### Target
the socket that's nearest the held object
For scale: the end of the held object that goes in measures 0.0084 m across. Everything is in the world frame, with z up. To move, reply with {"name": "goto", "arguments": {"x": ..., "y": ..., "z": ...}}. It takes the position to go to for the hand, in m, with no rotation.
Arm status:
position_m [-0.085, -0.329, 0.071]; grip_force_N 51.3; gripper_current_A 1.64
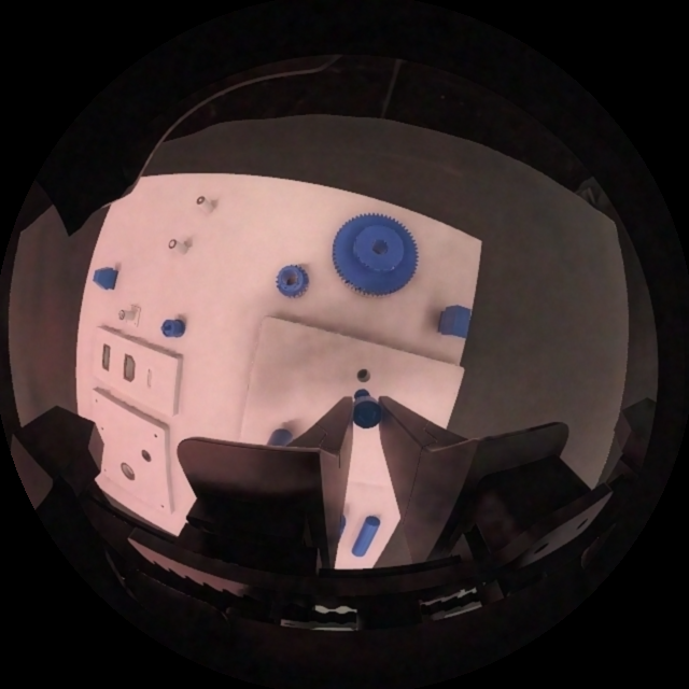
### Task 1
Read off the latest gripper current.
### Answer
1.64 A
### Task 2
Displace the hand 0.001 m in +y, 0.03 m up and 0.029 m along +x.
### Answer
{"name": "goto", "arguments": {"x": -0.056, "y": -0.328, "z": 0.101}}
